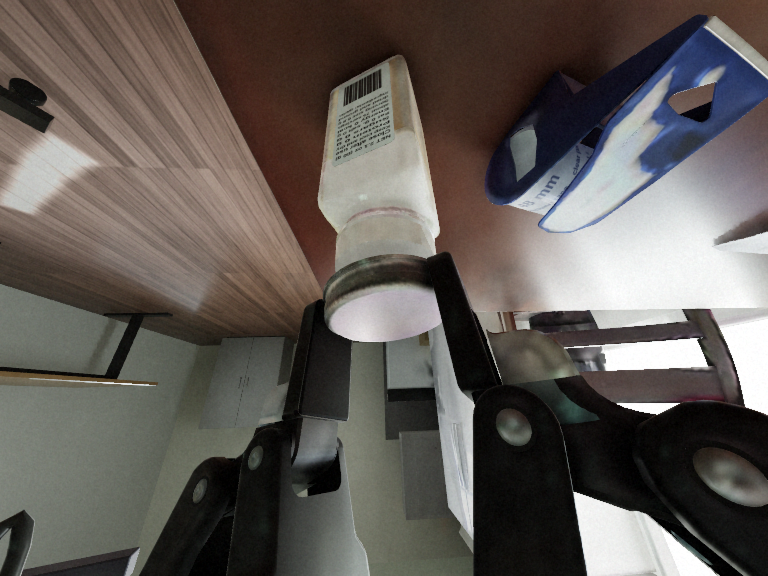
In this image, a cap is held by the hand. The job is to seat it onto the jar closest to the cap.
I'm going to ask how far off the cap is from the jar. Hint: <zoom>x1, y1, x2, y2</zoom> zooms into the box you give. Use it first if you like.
<zoom>280, 130, 490, 340</zoom>
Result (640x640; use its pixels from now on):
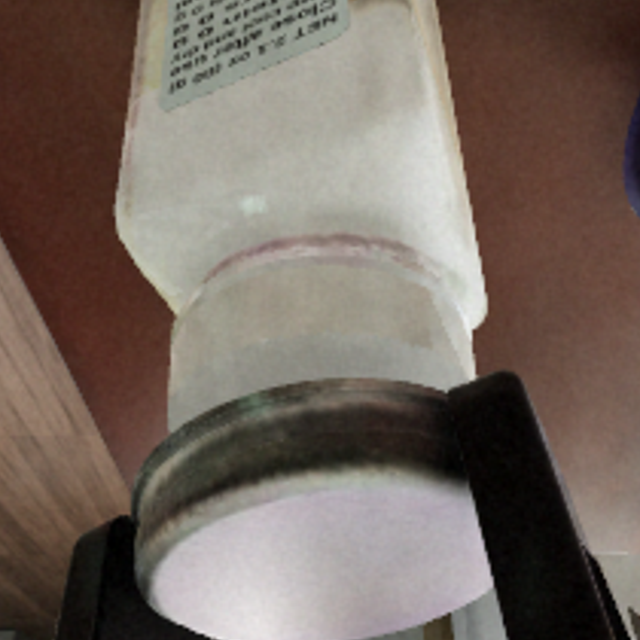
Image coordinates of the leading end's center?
(323, 498)
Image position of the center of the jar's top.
(323, 427)
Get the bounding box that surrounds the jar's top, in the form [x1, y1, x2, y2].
[167, 332, 477, 490]
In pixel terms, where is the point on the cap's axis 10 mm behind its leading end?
(332, 575)
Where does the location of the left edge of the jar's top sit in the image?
(168, 433)
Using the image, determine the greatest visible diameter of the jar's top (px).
310 px
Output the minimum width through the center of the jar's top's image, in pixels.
159 px
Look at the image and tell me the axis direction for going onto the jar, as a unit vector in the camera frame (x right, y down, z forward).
[-0.03, -0.90, 0.43]
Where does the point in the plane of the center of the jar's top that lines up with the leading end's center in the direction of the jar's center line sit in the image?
(320, 426)
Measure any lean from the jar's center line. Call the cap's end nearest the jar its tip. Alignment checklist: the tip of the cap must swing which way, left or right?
right
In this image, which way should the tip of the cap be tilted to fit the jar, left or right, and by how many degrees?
Right, 4.4 degrees
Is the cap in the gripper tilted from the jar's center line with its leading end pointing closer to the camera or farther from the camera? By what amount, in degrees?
farther, 6.6°
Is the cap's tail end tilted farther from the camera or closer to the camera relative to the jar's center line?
closer
